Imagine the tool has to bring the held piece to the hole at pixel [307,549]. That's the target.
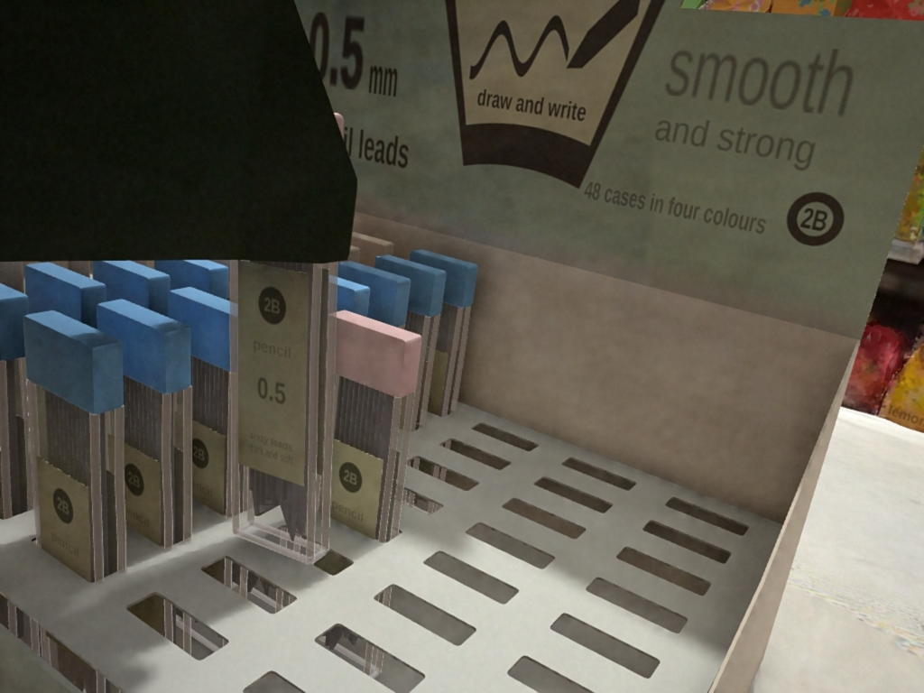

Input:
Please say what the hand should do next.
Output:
Tilt the held piece's rear end 3 degrees right and 3 degrees closer to the camera, pivoting on its lower end. Roll it 5 degrees clockwise, as seen from its rear end. Move the held piece 5.0 mm right and 1.7 mm farther from the camera. Then guide it straight in.
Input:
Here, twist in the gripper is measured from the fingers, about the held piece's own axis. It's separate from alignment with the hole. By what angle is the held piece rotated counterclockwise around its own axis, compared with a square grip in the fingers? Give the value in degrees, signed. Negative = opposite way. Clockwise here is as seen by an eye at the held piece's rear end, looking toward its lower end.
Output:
3
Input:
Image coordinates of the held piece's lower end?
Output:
[279, 543]
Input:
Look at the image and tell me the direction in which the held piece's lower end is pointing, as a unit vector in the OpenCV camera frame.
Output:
[-0.08, 0.96, 0.28]
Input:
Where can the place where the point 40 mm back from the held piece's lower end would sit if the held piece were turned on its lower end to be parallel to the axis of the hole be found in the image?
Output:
[294, 328]
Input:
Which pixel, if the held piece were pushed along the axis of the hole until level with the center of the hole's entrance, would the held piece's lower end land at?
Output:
[279, 554]
